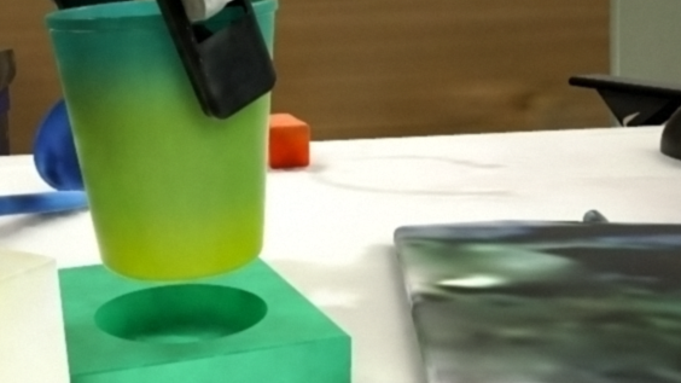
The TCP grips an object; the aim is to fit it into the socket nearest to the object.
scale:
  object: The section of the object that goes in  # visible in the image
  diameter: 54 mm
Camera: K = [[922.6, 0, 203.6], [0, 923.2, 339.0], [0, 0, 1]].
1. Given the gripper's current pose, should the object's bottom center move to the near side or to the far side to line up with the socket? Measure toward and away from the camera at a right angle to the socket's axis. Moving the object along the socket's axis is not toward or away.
Far side

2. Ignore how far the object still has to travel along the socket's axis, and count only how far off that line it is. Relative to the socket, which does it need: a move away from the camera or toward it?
away

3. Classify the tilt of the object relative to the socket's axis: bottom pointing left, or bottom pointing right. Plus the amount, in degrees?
1° right

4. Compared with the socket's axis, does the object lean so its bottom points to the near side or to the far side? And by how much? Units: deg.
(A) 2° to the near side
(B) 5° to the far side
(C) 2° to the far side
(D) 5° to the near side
C

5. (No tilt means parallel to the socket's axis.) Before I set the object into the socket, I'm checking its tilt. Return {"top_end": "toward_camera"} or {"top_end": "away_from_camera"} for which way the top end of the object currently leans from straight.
{"top_end": "toward_camera"}

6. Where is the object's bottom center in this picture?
(182, 256)

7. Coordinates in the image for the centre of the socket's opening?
(180, 311)

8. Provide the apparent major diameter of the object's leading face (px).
160

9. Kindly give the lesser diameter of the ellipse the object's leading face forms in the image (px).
51

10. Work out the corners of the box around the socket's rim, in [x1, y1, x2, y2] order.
[93, 284, 267, 343]

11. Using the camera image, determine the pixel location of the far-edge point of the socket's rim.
(179, 284)

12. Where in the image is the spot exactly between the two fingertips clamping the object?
(189, 108)

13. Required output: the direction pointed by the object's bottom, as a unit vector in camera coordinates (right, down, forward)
[0.07, 0.91, 0.40]

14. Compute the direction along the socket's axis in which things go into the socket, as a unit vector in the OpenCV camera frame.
[0.05, 0.93, 0.36]

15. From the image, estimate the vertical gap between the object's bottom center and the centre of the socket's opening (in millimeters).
21

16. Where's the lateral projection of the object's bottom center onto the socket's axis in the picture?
(176, 250)

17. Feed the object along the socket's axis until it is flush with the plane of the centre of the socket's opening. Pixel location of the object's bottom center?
(186, 317)
